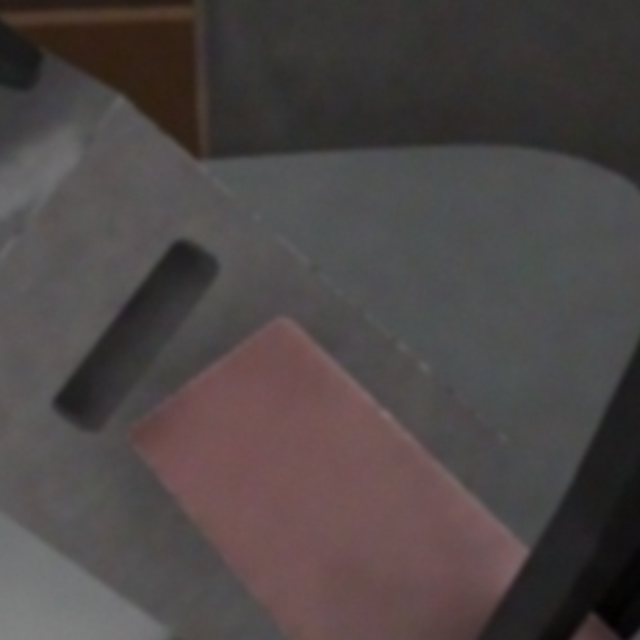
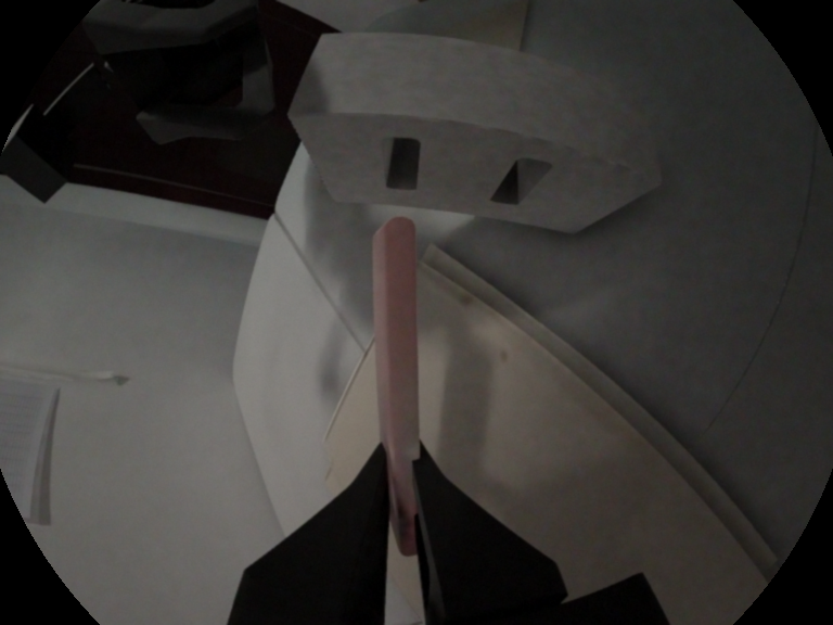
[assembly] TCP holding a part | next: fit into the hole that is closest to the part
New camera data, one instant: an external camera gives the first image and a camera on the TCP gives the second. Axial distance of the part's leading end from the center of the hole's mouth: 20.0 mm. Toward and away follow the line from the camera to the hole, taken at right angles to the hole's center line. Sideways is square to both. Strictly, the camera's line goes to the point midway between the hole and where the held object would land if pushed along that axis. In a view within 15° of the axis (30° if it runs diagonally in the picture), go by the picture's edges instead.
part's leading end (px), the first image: (205, 378)
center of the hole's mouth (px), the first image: (137, 335)
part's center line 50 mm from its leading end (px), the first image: (386, 575)
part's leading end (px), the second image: (390, 222)
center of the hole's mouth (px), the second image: (400, 167)
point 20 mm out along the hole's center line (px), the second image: (393, 223)
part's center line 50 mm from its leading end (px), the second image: (393, 383)
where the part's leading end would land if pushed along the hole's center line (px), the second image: (398, 166)
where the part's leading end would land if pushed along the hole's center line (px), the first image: (136, 330)

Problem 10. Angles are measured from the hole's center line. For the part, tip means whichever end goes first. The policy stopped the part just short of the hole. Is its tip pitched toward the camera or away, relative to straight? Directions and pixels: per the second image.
Its tip is pitched toward the camera.

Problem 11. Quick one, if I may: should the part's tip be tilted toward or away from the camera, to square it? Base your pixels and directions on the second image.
Away

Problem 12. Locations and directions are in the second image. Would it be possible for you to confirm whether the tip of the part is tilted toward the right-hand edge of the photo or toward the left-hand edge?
It is tilted toward the left-hand edge.

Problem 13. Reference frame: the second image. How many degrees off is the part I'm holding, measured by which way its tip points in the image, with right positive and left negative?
-8°

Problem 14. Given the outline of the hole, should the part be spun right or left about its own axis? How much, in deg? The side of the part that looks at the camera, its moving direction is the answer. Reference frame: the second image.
left, 13°

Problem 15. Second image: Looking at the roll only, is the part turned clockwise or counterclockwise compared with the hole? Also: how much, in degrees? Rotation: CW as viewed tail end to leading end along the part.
clockwise, 13°

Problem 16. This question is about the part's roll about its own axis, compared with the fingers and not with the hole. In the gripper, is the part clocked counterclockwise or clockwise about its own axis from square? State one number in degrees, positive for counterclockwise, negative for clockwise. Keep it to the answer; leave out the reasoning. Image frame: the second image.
-12
